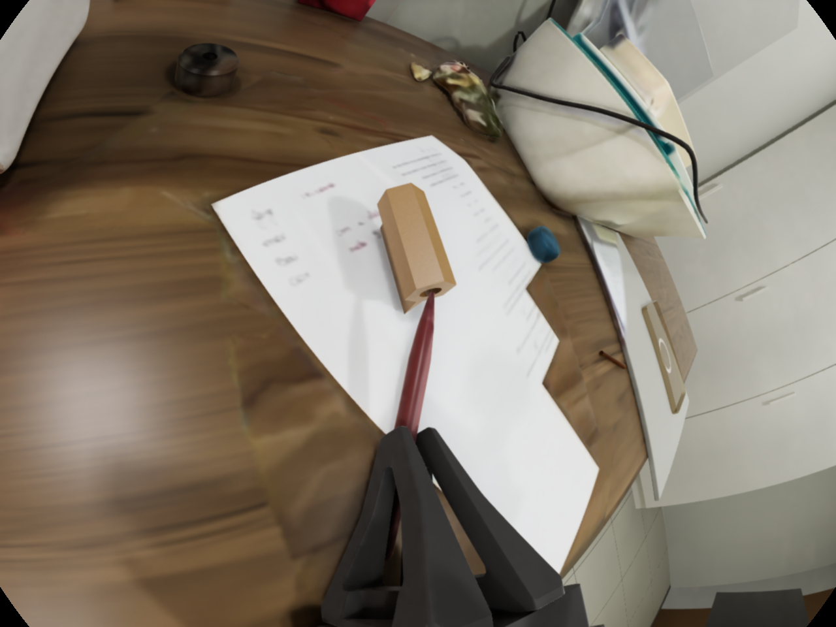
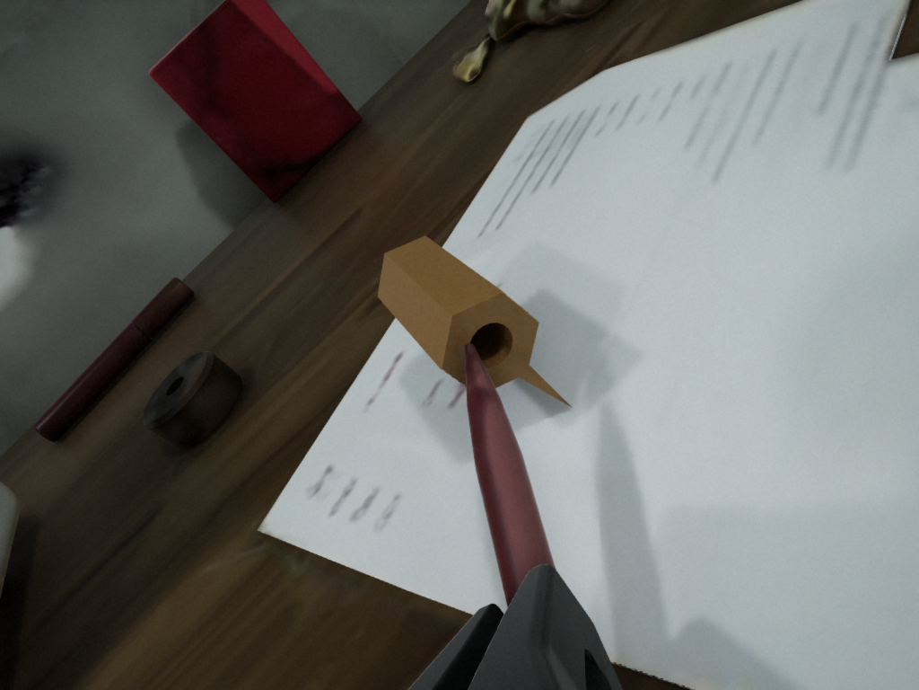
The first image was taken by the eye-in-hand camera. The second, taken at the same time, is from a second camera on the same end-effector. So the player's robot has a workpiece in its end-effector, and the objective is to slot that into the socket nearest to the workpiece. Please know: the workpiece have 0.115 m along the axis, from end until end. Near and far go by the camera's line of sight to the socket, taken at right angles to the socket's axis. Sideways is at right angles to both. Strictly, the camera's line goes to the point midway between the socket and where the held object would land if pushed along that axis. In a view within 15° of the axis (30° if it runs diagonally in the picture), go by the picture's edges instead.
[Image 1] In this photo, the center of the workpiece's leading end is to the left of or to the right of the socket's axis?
right
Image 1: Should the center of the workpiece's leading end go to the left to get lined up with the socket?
yes
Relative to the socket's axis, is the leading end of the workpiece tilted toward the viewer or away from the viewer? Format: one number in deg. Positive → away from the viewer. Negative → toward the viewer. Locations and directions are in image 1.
5.9
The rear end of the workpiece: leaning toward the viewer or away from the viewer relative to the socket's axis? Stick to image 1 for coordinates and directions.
toward
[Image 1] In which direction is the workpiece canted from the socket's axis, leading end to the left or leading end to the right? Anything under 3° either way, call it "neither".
right
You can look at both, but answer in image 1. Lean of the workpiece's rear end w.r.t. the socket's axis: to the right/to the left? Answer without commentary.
left
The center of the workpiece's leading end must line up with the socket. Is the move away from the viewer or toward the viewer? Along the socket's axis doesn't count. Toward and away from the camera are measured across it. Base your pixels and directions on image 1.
away
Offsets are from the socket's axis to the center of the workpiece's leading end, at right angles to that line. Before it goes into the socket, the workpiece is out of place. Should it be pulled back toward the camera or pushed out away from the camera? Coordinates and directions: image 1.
Pushed out
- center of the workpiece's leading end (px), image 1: (432, 291)
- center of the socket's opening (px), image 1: (430, 292)
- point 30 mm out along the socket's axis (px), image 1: (450, 356)
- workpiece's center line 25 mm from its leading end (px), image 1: (421, 348)
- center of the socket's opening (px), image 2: (491, 345)
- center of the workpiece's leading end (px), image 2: (468, 344)
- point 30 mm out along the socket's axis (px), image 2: (555, 404)
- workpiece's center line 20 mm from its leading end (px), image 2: (488, 419)
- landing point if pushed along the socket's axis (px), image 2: (465, 342)
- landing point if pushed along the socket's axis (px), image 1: (431, 288)
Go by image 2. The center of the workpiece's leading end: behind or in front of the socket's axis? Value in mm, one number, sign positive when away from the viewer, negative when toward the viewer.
-5
